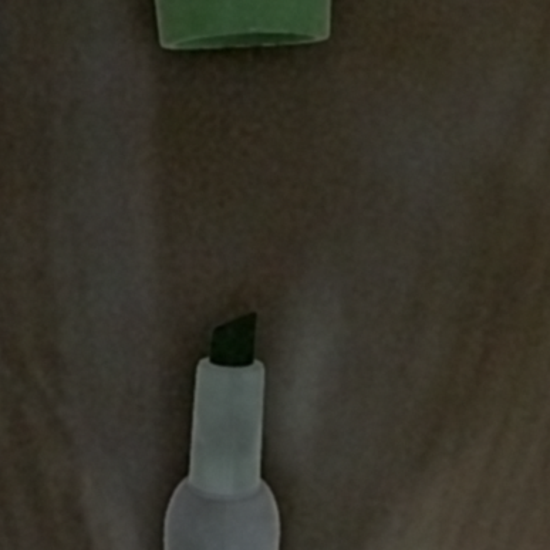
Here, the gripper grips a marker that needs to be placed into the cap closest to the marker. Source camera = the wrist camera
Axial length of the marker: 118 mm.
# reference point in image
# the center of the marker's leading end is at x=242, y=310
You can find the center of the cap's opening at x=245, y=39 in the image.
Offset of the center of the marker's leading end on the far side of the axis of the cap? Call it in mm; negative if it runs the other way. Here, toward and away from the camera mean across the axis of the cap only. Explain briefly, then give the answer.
Leading end at x=242, y=310, cap at x=245, y=39
Gap along the axis ≈ 32.2 mm
Pushed straight in, it lands at x=226, y=43
Its miss has a component of 2.0 px to the far side
Scale that way ≈ 0.91 px/mm
Offset = 2.0 / 0.91 = 2.2 mm
Answer: 2.2
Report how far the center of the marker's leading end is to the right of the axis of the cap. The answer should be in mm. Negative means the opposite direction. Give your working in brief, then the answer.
Leading end at x=242, y=310, cap at x=245, y=39
Gap along the axis ≈ 32.2 mm
Pushed straight in, it lands at x=226, y=43
Its miss has a component of 18.3 px left
Scale that way ≈ 10.63 px/mm
Offset = 18.3 / 10.63 = 1.7 mm
Answer: -1.7
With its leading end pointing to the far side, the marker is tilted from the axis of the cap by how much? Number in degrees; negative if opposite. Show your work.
If it were straight, the marker would be seen about 109° from end-on
It's seen about 101° from end-on
Its back end leans 109 - 101 = 8° to the near side, so its leading end points to the far side
Answer: 8
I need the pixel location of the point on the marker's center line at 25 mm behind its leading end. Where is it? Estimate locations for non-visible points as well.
x=230, y=493
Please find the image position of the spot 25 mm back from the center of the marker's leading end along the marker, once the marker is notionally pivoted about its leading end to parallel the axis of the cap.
x=254, y=480
